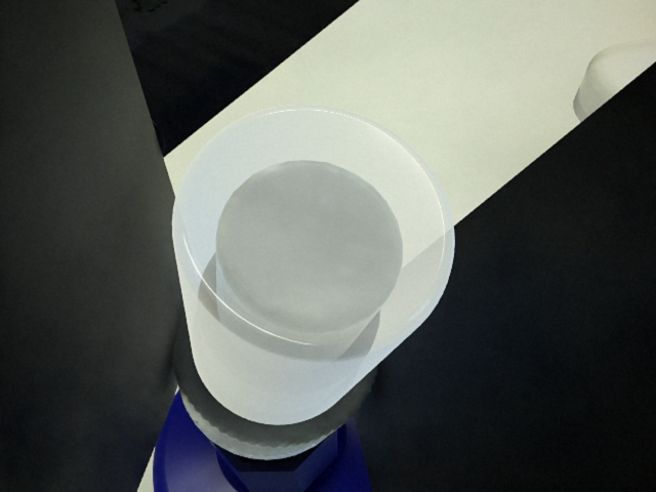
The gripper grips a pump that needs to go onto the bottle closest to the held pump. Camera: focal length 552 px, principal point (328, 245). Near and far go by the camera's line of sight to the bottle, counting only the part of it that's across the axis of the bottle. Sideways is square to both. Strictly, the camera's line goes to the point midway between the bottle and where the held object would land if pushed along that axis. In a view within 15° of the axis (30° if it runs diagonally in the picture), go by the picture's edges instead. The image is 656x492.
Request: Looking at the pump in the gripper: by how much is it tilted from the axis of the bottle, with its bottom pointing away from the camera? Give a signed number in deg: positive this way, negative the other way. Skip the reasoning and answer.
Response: 16
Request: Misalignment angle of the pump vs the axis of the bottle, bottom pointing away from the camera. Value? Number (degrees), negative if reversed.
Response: 16
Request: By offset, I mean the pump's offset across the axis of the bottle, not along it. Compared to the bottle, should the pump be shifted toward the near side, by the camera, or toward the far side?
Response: Toward the near side, 3 mm.
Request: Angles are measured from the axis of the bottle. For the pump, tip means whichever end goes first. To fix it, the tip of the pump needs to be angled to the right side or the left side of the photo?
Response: It needs to be angled to the right side.
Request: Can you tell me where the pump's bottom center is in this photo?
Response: (269, 364)
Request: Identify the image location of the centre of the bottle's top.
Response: (270, 405)
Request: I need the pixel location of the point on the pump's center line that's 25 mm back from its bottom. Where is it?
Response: (286, 316)
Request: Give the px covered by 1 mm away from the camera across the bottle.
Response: 5.8
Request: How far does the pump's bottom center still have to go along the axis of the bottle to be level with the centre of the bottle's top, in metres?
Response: 0.007 m
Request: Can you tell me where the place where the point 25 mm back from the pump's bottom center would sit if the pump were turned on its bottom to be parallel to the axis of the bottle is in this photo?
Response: (241, 273)
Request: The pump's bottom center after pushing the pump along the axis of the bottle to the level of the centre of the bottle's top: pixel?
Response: (275, 383)
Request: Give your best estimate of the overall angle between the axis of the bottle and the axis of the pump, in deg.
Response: 18
